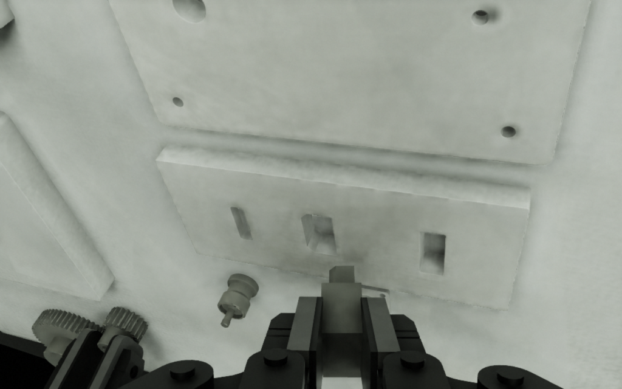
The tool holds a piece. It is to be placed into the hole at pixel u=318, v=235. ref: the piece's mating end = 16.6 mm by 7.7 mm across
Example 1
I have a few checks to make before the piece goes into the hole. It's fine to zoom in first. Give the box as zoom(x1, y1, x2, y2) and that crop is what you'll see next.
zoom(220, 179, 430, 389)
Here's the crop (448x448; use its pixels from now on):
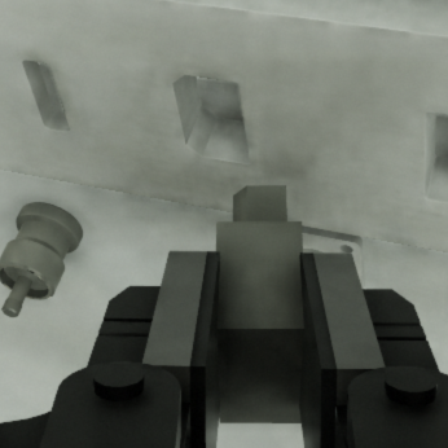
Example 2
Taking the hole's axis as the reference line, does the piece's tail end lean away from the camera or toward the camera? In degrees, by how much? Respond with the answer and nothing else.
12° toward
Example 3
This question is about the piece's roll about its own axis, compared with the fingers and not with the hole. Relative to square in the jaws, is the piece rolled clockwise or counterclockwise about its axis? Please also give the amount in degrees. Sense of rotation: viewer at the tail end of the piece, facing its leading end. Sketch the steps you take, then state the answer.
Across its leading end, its midline runs from (234, 224) to (286, 223)
Square in the fingers, that would run from (234, 223) to (286, 224)
So it's rolled about 1° counterclockwise
Answer: 1° counterclockwise
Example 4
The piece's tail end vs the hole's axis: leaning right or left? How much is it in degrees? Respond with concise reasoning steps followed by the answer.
Leading end at (260, 224)
20 mm back along its center line: (260, 335)
If it were straight, that would be at (221, 341)
The difference has a component of 34.0 px right
At about 7.35 px/mm, that's 34.0 / 7.35 = 4.6 mm
Its tail end leans asin(4.6 / 20) = 13° that way, so its leading end points left
Answer: 13° right
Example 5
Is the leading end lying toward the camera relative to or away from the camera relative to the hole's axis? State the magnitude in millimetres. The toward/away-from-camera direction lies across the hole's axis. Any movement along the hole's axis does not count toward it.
2.2 mm away
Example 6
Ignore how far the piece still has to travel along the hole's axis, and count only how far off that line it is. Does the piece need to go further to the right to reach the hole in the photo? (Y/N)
N
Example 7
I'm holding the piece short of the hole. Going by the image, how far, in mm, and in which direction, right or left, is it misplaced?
12.4 mm, right
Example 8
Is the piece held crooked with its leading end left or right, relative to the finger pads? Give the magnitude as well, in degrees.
0°
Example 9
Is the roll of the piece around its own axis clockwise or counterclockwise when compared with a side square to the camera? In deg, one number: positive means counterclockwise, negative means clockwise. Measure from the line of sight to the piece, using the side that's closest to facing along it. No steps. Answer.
+1
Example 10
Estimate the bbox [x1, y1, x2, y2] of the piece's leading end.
[233, 185, 286, 260]
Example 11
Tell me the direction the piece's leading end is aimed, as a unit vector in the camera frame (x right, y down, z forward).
[0.04, -0.63, 0.77]
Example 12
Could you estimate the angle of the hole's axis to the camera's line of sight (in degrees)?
54
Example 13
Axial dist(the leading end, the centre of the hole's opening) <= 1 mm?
no
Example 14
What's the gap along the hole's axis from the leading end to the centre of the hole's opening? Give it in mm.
13.1 mm
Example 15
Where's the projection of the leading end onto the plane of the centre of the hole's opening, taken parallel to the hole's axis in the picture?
(283, 155)
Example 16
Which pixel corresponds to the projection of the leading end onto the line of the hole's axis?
(185, 187)
